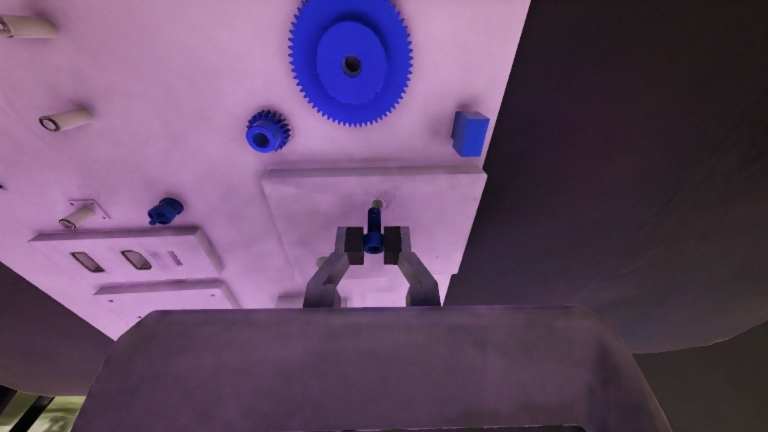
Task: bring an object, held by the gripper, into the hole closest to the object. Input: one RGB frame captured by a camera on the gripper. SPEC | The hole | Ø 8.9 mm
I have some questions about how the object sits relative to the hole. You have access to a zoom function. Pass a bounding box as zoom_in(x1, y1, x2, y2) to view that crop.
zoom_in(330, 150, 450, 270)
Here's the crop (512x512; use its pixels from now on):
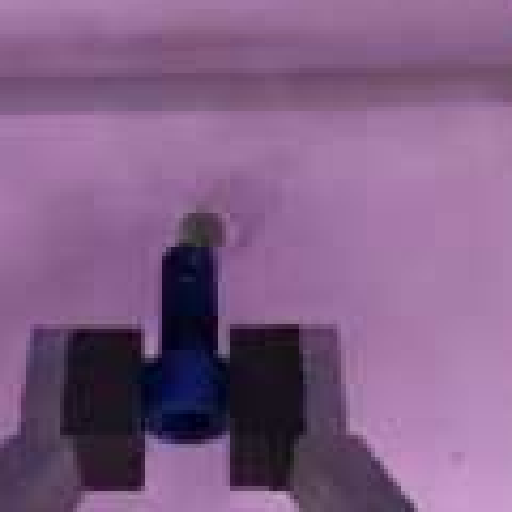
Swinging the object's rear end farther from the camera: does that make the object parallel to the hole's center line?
No
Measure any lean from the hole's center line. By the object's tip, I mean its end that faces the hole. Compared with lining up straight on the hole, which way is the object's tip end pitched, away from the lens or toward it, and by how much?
Toward the lens, 15°
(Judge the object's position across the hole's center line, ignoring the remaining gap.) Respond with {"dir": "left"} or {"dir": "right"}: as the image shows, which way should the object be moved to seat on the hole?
{"dir": "right"}
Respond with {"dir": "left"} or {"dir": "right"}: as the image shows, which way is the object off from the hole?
{"dir": "left"}
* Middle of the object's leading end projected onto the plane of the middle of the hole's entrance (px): (184, 194)
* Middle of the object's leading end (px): (188, 258)
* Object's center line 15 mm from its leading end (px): (187, 342)
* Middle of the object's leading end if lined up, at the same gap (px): (207, 299)
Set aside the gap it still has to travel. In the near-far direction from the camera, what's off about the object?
It's too near the camera.
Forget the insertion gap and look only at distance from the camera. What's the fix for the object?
Move it away from the camera.
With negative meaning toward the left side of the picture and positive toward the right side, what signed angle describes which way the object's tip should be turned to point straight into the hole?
-4°
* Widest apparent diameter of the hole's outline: 54 px
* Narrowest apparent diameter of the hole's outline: 44 px
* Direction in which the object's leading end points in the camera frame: [-0.01, -0.79, 0.61]
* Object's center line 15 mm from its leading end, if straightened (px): (193, 323)
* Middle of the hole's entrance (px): (201, 233)
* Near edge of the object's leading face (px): (186, 241)
